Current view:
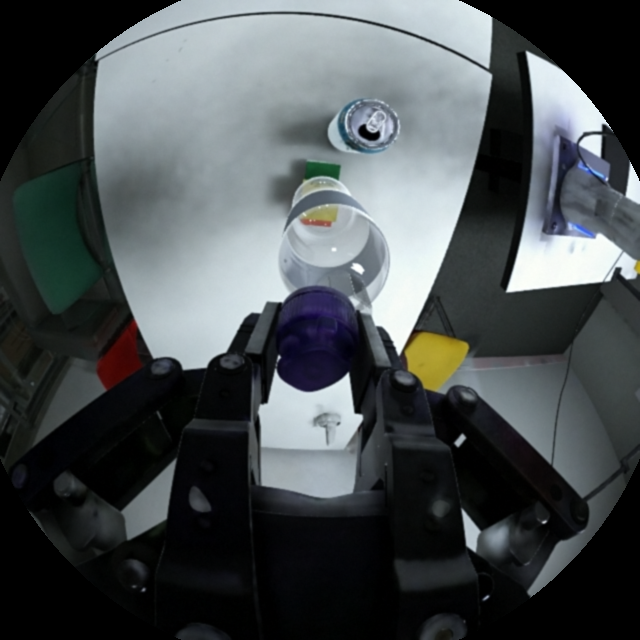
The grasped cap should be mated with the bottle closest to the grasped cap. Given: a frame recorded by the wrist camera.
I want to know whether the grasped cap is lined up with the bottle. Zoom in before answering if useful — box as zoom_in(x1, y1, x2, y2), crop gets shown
zoom_in(210, 220, 420, 430)
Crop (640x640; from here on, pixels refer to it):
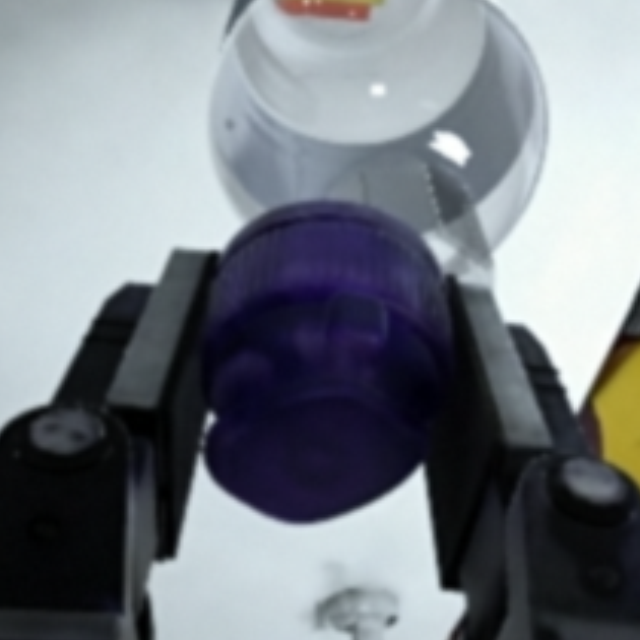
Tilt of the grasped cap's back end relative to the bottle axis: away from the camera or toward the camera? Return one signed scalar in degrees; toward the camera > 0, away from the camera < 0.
1
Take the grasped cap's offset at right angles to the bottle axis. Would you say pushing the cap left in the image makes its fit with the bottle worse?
Yes
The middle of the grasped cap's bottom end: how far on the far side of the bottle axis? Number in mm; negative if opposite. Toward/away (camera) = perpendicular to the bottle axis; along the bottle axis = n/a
-7.2
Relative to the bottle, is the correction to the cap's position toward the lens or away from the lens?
Away from the lens
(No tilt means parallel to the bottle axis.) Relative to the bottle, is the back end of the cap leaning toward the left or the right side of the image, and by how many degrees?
Toward the left side, 4 degrees
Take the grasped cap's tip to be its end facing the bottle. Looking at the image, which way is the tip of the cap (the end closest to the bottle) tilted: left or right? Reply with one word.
right
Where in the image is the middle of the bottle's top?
(411, 303)
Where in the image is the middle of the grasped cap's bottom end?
(328, 299)
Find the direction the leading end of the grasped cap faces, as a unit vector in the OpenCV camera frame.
[0.03, -0.64, 0.77]
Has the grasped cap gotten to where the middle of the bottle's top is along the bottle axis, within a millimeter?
no
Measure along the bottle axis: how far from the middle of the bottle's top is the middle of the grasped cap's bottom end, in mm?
5.4 mm
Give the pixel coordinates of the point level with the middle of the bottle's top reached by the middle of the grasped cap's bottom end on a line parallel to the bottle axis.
(327, 274)
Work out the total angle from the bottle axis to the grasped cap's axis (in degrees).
4°
